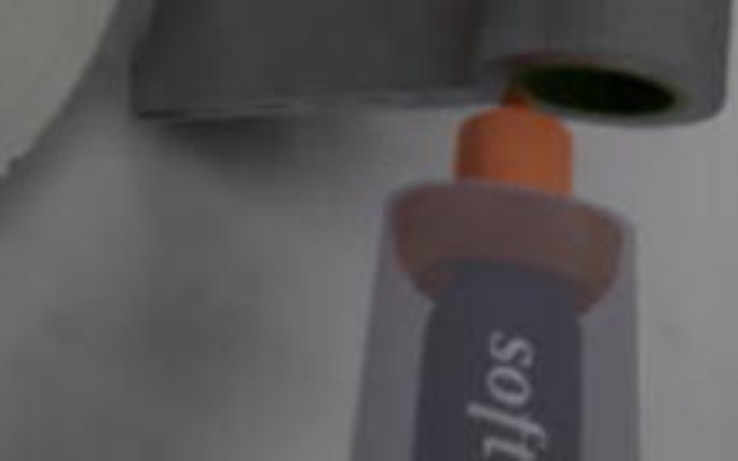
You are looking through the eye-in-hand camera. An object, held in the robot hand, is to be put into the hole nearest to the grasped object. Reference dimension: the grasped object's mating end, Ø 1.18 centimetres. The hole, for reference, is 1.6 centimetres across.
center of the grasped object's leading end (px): [517, 89]
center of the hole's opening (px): [597, 92]
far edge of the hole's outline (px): [593, 112]
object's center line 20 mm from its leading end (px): [508, 258]
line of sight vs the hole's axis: 74°
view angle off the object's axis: 52°
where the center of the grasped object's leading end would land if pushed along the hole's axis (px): [518, 83]
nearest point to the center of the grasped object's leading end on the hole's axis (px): [597, 98]
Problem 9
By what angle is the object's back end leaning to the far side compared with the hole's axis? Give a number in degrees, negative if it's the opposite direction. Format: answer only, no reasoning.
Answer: -23
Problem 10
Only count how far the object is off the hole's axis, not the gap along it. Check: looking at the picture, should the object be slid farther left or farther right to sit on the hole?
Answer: Farther right
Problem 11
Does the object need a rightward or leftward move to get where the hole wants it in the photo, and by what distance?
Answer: Rightward, 8 mm
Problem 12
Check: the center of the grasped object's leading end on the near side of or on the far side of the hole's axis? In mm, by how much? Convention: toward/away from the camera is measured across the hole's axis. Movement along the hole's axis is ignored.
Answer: 1 mm to the far side
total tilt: 23°
